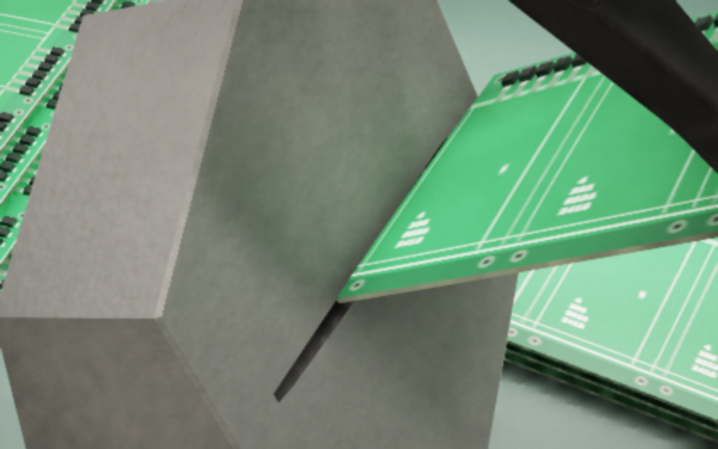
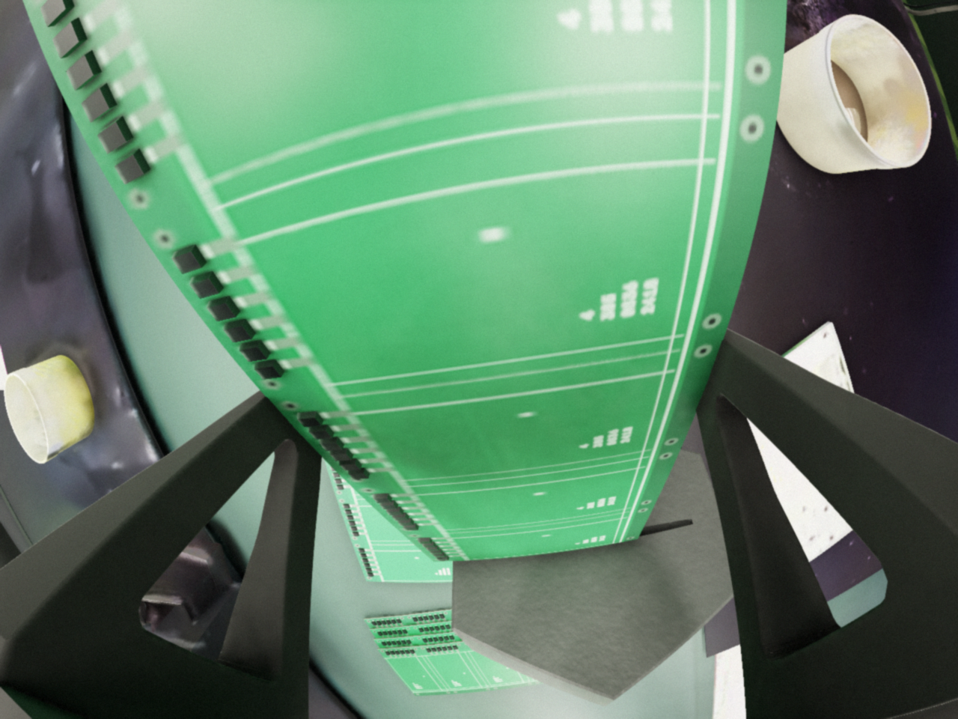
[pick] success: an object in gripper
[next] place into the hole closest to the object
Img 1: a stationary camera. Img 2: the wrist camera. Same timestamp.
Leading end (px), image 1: [423, 178]
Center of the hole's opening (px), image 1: [376, 258]
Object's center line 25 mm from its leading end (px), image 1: [518, 155]
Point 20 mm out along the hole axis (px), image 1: [459, 256]
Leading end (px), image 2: [534, 553]
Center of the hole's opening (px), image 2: [592, 539]
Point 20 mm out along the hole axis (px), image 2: [594, 515]
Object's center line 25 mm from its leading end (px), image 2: [530, 535]
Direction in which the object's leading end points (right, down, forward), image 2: [0.18, 0.63, 0.76]
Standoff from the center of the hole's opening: 1 mm
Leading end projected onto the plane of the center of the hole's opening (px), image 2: [535, 554]
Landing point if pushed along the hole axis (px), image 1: [418, 178]

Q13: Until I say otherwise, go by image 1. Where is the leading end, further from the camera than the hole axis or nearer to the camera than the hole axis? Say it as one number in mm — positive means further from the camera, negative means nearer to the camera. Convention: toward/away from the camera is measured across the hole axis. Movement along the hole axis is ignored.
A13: 16

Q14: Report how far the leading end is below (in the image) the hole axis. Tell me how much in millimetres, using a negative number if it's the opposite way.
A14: -16

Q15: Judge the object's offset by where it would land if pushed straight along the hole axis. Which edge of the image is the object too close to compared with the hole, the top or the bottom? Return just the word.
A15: top

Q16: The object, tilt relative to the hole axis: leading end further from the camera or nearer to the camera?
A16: Further
